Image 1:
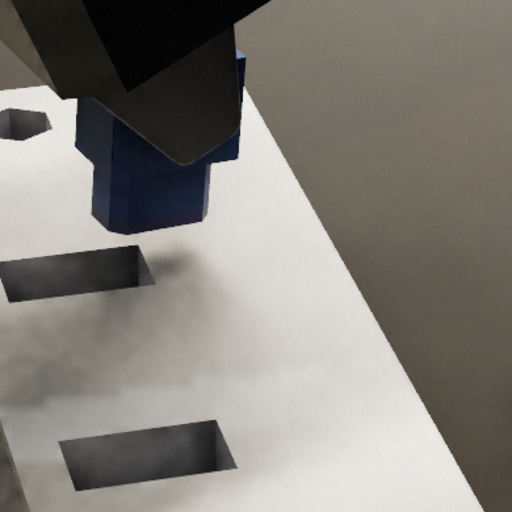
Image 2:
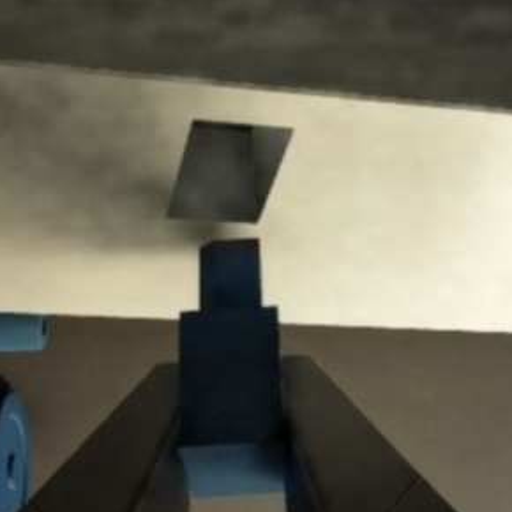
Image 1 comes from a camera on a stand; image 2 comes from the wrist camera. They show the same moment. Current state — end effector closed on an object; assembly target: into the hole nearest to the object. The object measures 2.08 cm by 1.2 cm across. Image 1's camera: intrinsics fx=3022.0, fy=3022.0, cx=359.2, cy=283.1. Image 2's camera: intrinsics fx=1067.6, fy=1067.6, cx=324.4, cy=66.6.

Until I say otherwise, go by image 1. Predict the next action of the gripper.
Tilt the object's tail end 4.9° to the left, pivoting on its leading end. Roll it 14.8° clockwise, as seen from its tail end. Move the object 11.7 mm to the left and 5.0 mm nearer to the camera. Then guide it straight in.

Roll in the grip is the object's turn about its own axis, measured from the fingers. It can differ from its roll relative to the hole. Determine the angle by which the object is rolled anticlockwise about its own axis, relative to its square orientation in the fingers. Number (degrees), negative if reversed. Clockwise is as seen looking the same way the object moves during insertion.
0.9
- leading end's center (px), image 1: x=152, y=217
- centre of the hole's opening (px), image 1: x=74, y=273
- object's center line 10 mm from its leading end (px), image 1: x=156, y=156
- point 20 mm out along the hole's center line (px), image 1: x=69, y=151
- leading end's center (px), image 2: x=232, y=267
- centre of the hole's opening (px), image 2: x=227, y=175
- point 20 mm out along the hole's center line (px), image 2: x=233, y=313
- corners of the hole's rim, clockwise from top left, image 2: x=192, y=119, x=294, y=128, x=257, y=223, x=165, y=218
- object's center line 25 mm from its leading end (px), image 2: x=235, y=456
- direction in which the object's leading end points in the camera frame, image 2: [-0.07, -0.80, 0.59]
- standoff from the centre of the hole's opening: 6.2 mm
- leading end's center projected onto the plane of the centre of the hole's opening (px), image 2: x=230, y=228
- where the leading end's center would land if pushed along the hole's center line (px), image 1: x=153, y=253

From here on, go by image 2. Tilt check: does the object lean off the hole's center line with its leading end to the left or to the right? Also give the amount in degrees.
right, 1.4°

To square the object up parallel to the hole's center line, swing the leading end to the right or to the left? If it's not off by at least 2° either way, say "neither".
neither
